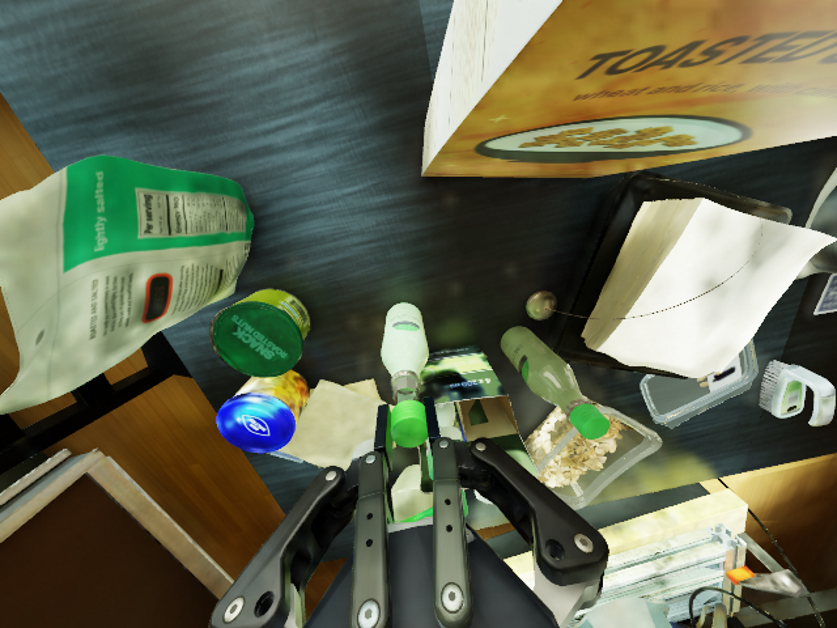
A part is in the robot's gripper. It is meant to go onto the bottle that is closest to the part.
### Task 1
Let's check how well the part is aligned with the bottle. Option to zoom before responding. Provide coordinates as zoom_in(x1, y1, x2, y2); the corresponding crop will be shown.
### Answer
zoom_in(330, 360, 470, 500)
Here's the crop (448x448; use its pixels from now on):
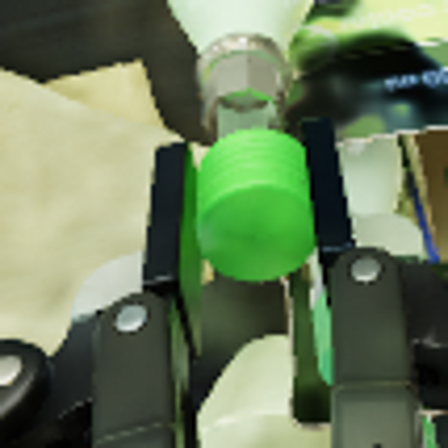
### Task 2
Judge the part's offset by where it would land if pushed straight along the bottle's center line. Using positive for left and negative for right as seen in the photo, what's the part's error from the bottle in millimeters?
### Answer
-2 mm
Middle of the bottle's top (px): [245, 123]
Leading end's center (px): [255, 172]
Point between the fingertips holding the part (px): [253, 169]
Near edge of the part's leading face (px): [254, 124]
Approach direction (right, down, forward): [-0.06, -0.36, 0.93]
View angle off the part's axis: 41°
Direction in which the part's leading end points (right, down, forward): [-0.06, -0.34, 0.94]
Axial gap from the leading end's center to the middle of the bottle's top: 19 mm
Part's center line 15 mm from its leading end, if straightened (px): [258, 226]
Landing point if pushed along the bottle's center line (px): [253, 115]
